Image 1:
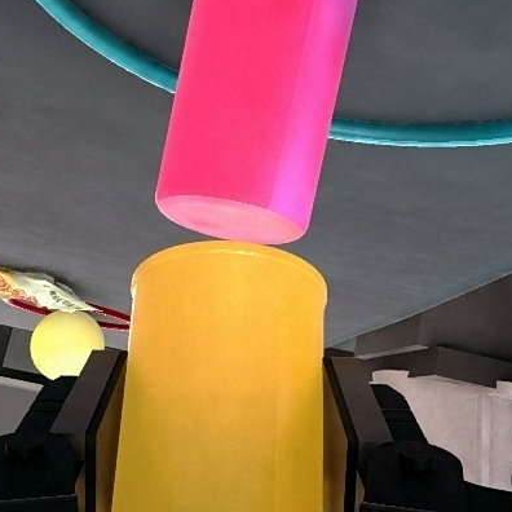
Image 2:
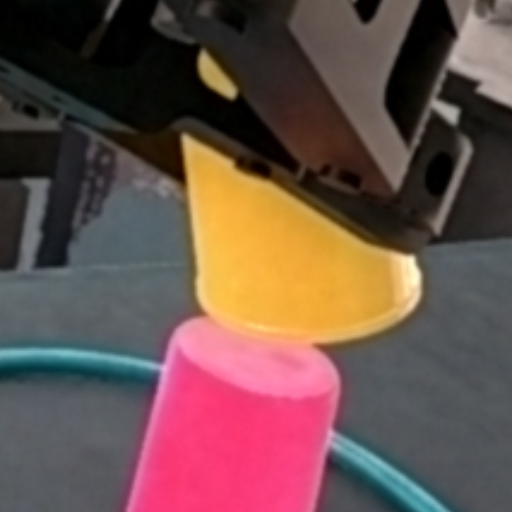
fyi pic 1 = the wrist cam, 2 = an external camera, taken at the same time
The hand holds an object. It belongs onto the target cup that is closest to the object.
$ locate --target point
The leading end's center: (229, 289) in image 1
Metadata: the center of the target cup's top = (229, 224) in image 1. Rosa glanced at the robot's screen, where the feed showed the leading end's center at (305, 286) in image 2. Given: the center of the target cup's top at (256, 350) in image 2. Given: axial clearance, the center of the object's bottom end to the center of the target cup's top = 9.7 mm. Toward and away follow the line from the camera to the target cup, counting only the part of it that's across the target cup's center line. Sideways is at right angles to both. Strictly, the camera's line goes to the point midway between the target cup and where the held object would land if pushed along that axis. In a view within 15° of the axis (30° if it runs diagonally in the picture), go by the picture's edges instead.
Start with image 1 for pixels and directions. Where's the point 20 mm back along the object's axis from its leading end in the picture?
(223, 389)
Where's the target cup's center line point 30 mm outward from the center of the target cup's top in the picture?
(195, 390)
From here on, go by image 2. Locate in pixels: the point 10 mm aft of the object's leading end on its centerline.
(299, 236)
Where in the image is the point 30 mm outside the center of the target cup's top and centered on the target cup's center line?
(294, 189)
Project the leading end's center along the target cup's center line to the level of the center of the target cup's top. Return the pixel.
(293, 335)
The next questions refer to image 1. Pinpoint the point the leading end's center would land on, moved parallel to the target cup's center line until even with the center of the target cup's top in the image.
(239, 241)
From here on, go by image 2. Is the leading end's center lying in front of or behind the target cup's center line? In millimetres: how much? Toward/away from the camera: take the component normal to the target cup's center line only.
Behind, 10.6 mm
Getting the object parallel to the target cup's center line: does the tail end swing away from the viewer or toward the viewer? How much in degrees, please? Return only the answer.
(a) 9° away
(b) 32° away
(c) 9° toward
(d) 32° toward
a
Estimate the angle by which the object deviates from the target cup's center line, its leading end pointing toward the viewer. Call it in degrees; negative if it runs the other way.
-9
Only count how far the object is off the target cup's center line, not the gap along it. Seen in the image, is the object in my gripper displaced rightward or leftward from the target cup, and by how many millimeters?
Rightward, 5.3 mm
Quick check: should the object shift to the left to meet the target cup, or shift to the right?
It should shift to the left.
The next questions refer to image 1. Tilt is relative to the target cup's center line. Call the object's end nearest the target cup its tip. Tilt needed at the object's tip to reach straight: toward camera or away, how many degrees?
Toward, 18°
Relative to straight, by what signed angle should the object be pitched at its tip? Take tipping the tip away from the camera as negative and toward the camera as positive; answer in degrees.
+18°
